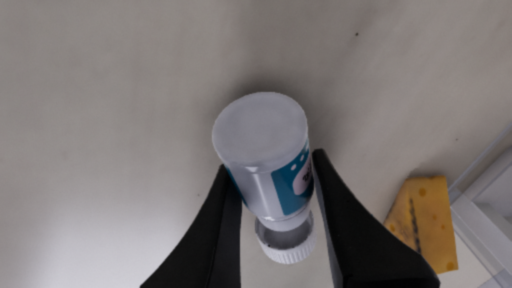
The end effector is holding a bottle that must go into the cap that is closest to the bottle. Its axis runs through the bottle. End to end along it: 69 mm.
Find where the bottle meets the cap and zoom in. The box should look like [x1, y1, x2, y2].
[210, 28, 470, 288]
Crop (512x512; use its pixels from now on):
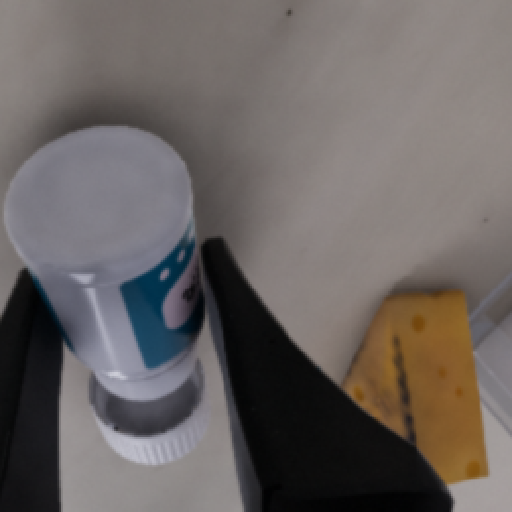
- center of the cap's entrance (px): (145, 381)
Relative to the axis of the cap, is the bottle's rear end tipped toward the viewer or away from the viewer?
toward
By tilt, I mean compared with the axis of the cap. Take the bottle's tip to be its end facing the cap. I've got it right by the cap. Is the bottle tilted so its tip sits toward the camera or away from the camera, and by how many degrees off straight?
Tip away from the camera, 8°
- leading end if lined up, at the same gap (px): (135, 349)
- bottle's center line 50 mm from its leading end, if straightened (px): (105, 221)
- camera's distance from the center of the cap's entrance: 18.6 cm
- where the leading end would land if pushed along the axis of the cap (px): (152, 379)
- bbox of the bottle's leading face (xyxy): [89, 300, 198, 400]
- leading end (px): (142, 347)
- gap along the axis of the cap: 17 mm
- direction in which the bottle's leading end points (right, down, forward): [0.21, 0.61, 0.76]
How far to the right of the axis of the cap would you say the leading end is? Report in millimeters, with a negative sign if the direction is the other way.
2
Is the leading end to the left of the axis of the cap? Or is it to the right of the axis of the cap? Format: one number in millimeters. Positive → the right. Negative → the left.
2
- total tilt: 8°
